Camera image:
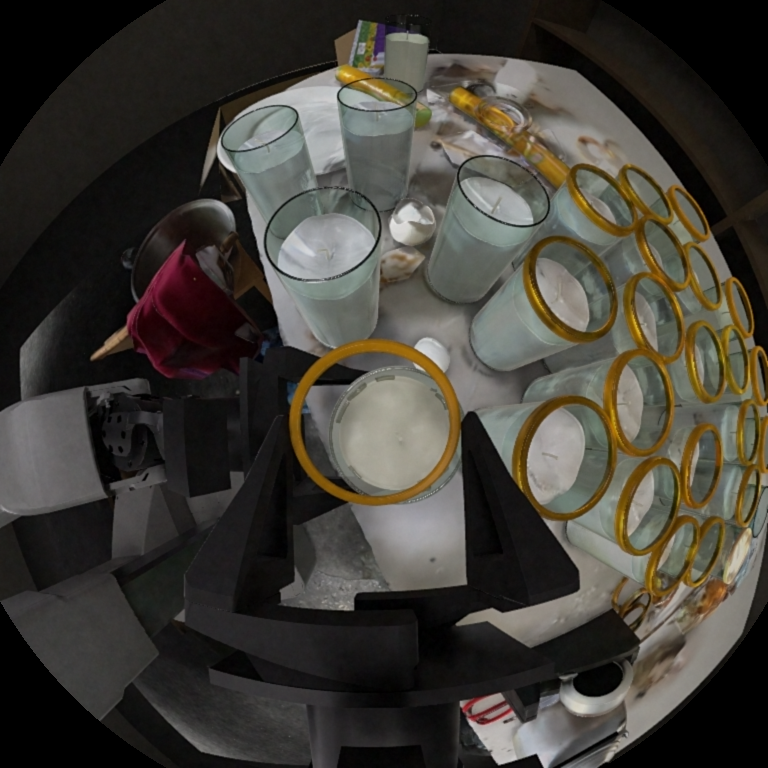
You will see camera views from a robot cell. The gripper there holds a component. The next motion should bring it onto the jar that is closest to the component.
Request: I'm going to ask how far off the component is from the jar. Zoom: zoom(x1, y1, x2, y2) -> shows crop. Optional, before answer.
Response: zoom(190, 270, 520, 600)
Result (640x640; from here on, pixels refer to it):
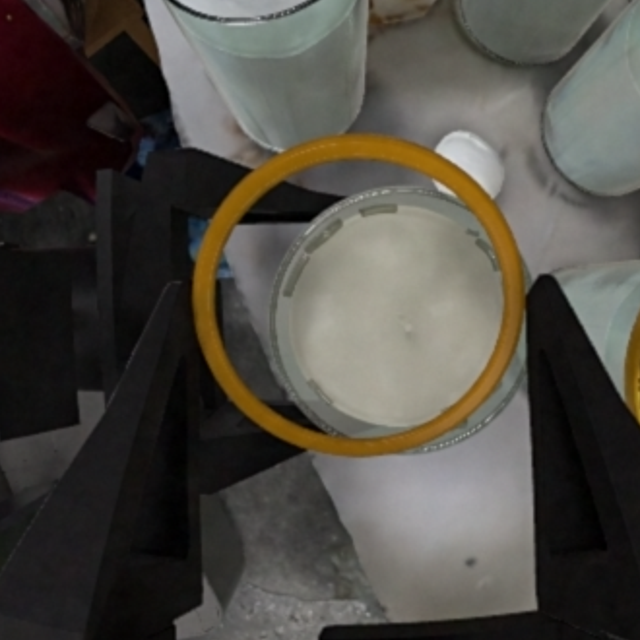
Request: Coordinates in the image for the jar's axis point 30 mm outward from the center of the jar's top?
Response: (413, 332)
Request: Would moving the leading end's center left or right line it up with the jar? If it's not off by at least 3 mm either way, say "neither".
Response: right
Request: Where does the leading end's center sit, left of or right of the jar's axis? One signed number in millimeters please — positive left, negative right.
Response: 11
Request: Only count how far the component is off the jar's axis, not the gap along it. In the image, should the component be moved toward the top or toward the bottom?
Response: Bottom
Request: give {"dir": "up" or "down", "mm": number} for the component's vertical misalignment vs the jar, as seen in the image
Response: {"dir": "up", "mm": 6}
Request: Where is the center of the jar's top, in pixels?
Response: (405, 322)
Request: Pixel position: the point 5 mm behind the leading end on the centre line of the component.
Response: (359, 304)
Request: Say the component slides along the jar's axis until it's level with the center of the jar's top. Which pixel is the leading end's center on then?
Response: (360, 297)
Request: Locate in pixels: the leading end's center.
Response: (359, 298)
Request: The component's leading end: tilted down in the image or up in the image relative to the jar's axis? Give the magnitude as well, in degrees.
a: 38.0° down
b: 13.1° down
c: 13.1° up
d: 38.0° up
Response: c
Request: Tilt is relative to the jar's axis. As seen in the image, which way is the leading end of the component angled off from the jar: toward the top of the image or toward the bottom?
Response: top
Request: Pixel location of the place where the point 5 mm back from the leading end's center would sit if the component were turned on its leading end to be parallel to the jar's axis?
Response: (358, 299)
